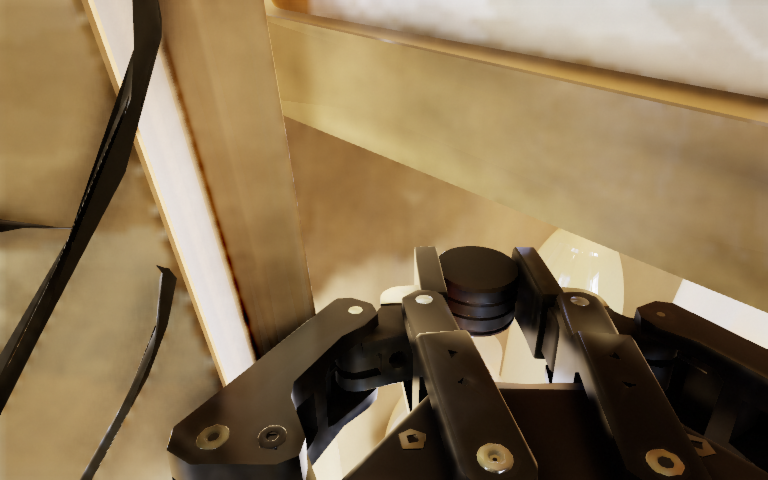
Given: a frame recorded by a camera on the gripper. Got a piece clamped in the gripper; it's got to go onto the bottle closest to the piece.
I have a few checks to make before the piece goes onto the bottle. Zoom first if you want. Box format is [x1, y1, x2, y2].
[400, 240, 570, 410]
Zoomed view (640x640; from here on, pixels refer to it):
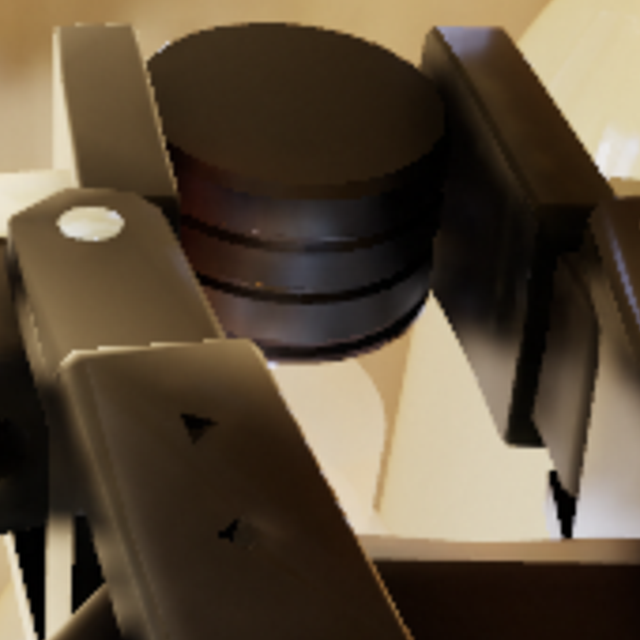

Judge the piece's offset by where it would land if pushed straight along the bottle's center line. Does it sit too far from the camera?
Yes.

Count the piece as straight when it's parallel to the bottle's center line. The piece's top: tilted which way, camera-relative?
Away from the camera.

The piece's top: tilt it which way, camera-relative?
Toward the camera.

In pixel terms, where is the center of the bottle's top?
(255, 409)

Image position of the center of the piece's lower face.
(271, 264)

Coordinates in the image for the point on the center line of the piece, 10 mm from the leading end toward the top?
(280, 178)

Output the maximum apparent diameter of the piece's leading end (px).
317 px

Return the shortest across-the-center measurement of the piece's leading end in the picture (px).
186 px

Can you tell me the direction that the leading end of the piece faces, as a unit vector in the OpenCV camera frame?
[0.00, 0.88, 0.48]

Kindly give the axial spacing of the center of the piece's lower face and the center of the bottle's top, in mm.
15.1 mm

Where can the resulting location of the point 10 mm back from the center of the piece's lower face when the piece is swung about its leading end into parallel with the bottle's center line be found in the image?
(279, 187)

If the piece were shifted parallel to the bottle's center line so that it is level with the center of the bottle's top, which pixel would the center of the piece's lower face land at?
(259, 371)

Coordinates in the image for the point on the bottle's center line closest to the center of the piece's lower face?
(267, 302)
